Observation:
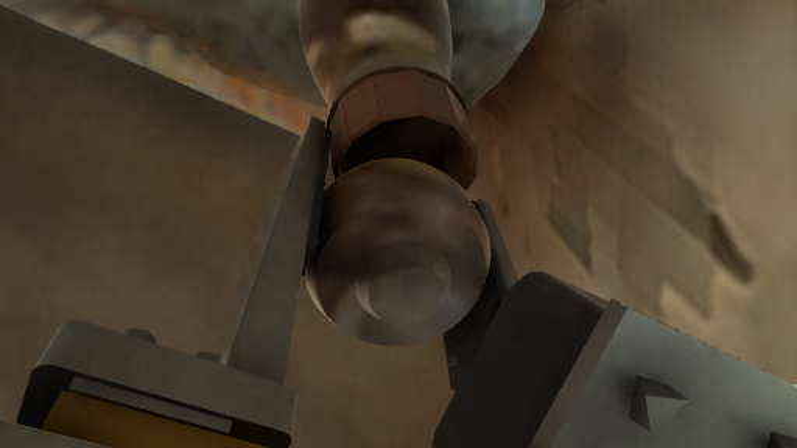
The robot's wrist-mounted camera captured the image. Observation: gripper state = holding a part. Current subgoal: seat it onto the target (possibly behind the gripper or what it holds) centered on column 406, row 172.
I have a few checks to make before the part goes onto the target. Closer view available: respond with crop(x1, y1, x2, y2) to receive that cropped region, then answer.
crop(270, 40, 630, 400)
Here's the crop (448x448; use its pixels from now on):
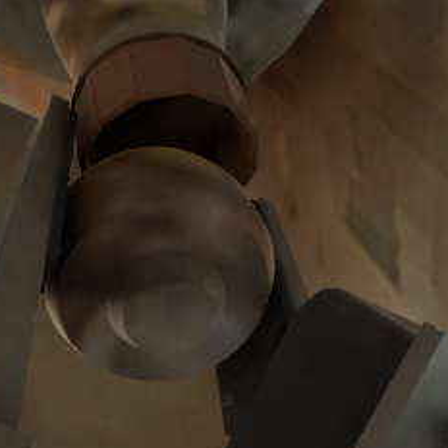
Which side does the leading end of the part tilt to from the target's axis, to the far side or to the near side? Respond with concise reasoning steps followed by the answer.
If it were straight, the part would be seen about 48° from end-on
It's seen about 29° from end-on
Its back end leans 48 - 29 = 19° to the near side, so its leading end points to the far side
So: far side
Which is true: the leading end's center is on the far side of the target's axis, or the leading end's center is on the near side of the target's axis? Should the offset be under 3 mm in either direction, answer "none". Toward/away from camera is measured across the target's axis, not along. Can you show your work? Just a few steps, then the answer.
Leading end at (151, 242), target at (169, 164)
Gap along the axis ≈ 10.7 mm
Pushed straight on, it lands at (145, 205)
Its miss has a component of 35.1 px to the far side
Scale that way ≈ 3.56 px/mm
Offset = 35.1 / 3.56 = 9.9 mm
So: far side
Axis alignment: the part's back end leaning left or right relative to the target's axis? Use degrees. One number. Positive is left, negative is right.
-3
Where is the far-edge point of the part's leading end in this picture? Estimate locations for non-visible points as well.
(169, 324)
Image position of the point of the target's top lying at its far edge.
(180, 226)
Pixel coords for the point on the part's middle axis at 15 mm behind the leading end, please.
(161, 281)
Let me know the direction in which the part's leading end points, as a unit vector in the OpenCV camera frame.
[-0.13, -0.46, 0.88]
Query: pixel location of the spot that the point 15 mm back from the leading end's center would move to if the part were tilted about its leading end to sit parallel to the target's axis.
(161, 301)
